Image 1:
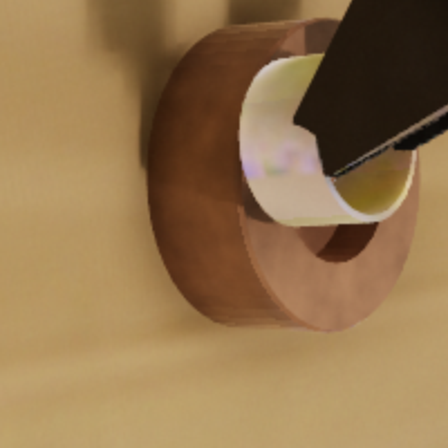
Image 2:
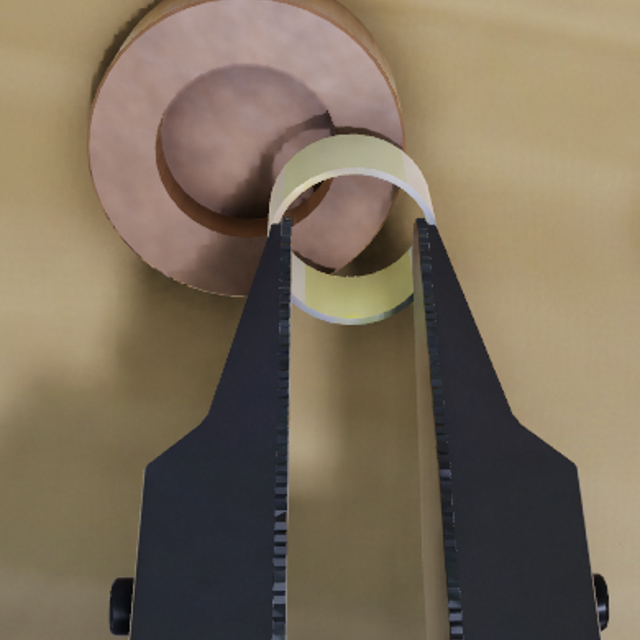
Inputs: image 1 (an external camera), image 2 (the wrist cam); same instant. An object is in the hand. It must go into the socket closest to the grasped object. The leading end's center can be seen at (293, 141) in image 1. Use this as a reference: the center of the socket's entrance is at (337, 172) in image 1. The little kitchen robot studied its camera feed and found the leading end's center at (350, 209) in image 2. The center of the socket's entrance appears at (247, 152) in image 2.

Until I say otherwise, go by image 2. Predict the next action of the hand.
Swing the object's back end 3 degrees towards the camera, pivoting on its leading end. Move the object 12.8 mm left and 5.7 mm towards the camera. Then guide it straight in.

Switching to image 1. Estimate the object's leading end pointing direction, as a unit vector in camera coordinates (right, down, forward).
[-0.80, 0.17, 0.58]

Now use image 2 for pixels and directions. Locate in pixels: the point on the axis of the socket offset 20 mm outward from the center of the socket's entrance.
(237, 208)

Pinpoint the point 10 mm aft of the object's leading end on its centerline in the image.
(353, 244)

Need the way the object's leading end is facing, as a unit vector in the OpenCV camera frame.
[-0.06, -0.32, 0.95]

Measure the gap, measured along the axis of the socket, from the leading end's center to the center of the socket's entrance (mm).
3.4 mm

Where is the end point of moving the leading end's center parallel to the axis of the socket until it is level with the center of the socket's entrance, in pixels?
(349, 200)

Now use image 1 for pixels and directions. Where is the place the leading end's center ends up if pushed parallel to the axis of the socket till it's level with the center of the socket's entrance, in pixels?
(270, 142)

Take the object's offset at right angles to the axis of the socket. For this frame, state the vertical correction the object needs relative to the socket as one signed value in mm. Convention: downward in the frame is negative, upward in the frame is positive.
-3.8 mm

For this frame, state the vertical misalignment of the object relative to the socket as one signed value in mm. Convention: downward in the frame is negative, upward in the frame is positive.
+3.8 mm
